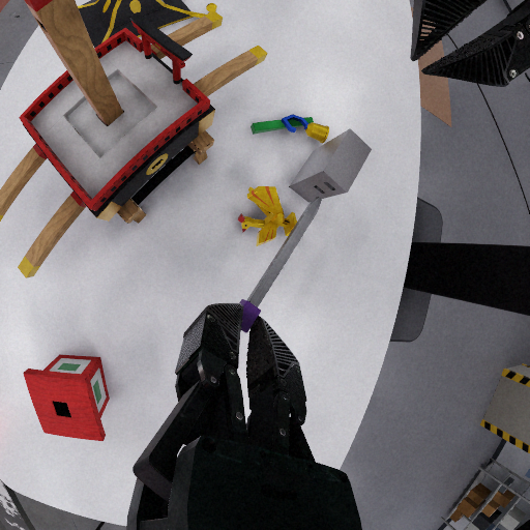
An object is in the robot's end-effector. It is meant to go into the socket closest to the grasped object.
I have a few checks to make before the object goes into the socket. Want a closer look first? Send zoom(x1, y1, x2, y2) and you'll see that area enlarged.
zoom(270, 160, 380, 270)
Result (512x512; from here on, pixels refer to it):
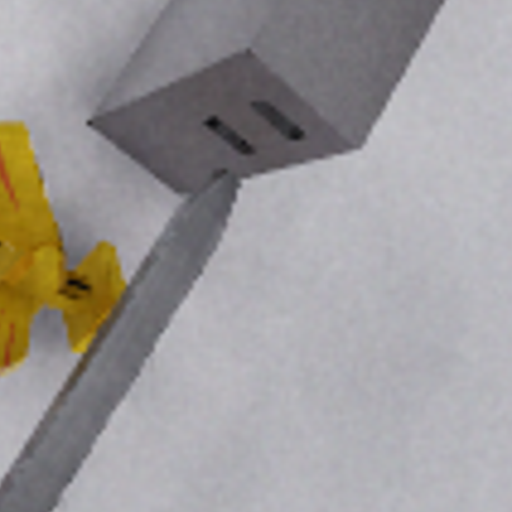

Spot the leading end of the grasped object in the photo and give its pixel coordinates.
(229, 175)

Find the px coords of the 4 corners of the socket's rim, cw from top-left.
(201, 121), (215, 116), (257, 151), (242, 155)

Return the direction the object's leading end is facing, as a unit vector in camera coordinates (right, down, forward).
[0.53, -0.82, 0.23]

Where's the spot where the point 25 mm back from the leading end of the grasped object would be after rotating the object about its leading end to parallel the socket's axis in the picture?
(166, 276)

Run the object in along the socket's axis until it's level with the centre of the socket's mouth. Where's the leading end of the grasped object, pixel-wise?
(248, 144)

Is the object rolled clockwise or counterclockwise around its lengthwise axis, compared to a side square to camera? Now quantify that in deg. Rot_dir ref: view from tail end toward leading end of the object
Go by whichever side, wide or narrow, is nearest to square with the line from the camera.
Hard to tell from this view: somewhere between 53° clockwise and 8° clockwise. I'd look again from closer, or from another side.

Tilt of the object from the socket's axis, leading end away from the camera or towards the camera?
away

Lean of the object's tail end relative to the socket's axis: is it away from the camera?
no

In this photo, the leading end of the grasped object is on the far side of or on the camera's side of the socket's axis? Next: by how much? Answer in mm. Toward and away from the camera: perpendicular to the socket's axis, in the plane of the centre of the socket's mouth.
Hard to tell from this view: probably between 9.0 mm to the camera's side and 1.0 mm to the far side. A closer look or another angle would help.

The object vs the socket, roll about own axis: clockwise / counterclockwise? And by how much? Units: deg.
Unclear from this view: somewhere between 18° clockwise and 27° counterclockwise. I'd look again from closer, or from another side.
